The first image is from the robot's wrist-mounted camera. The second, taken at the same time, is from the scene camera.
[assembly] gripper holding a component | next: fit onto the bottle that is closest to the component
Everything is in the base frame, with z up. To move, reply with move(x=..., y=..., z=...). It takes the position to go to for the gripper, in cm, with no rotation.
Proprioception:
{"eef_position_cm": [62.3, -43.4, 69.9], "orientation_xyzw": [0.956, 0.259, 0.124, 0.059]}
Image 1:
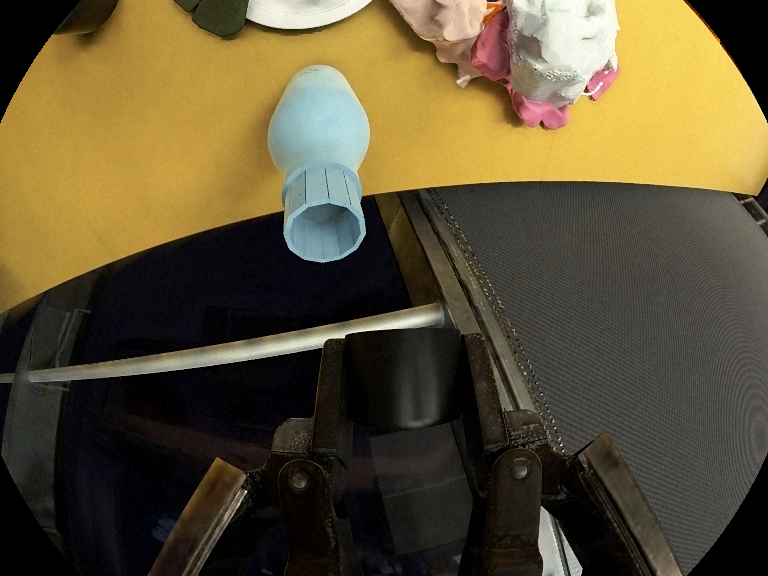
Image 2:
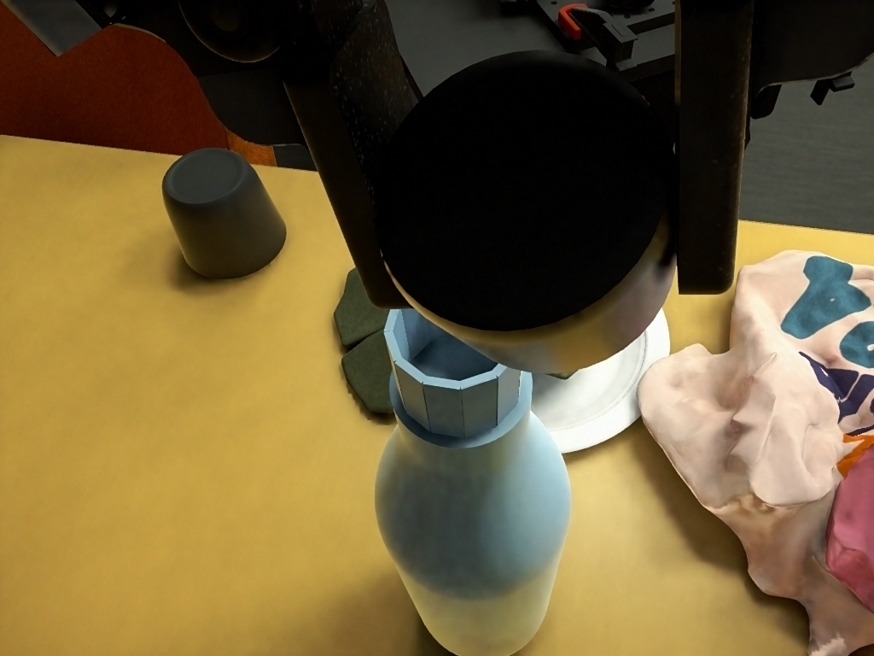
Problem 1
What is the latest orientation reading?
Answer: [0.956, 0.259, 0.124, 0.059]
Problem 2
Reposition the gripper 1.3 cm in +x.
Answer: move(x=63.6, y=-43.4, z=69.9)
